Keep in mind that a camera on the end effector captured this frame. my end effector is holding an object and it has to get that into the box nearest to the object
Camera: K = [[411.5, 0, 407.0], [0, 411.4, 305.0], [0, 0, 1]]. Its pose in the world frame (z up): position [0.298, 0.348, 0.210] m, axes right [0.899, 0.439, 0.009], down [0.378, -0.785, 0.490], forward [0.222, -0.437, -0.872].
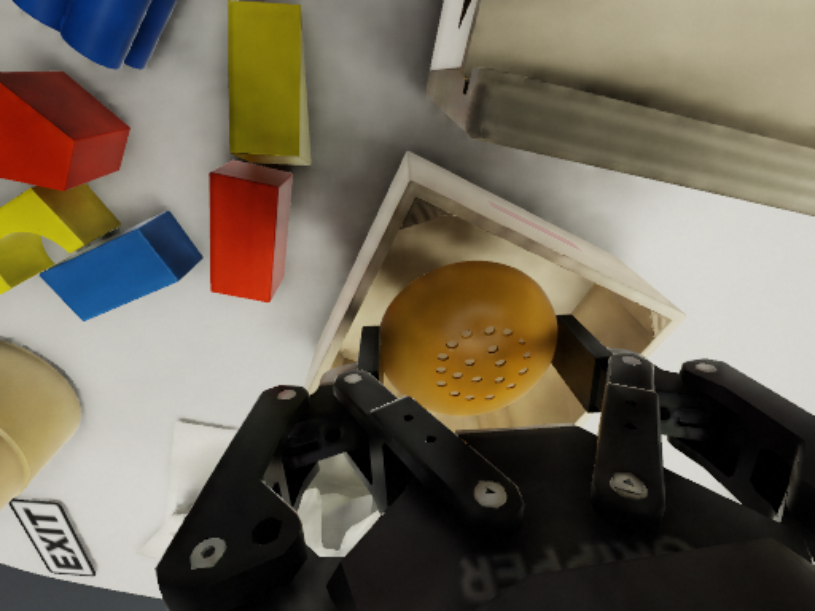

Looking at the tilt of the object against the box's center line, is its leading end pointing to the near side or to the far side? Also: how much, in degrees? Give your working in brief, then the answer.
Leading end at (465, 339)
20 mm back along its center line: (475, 372)
If it were straight, that would be at (473, 370)
The difference has a component of 2.6 px to the far side
At about 2.12 px/mm, that's 2.6 / 2.12 = 1.2 mm
Its tail end leans asin(1.2 / 20) = 3° that way, so its leading end points to the near side
So: Near side, 3 degrees
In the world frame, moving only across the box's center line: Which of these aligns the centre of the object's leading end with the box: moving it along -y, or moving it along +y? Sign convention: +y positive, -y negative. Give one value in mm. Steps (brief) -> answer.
Move right ≈ 0.9 mm, along [0.75, 0.66, 0.00]
Move to the far side ≈ 24.7 mm, along [0.66, -0.75, 0.00]
y: 0.9 × 0.66 + 24.7 × -0.75 = -17.9 mm
So: -17.9
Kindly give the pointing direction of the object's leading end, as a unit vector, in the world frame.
[-0.07, 0.02, -1.00]
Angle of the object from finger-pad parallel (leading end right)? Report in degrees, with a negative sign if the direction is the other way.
0
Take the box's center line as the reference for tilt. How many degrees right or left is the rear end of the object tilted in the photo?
2° right.
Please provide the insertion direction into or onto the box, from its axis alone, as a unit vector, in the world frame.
[0.00, 0.00, -1.00]
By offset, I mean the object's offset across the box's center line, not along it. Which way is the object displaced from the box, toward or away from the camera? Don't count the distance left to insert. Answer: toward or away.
toward
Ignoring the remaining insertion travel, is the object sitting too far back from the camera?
No.
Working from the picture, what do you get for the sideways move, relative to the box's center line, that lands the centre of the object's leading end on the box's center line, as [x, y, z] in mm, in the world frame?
[17.0, -18.0, 0.0]
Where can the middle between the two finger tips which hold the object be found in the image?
(463, 334)
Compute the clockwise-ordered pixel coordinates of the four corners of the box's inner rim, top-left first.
(417, 196), (671, 320), (514, 488), (306, 419)
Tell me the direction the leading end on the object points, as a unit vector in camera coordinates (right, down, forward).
[-0.06, -0.53, 0.84]
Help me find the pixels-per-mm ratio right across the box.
2.2
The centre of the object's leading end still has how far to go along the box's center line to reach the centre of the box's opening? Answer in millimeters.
7.5 mm
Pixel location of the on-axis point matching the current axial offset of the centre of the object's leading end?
(478, 384)
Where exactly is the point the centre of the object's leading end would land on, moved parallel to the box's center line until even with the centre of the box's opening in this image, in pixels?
(463, 329)
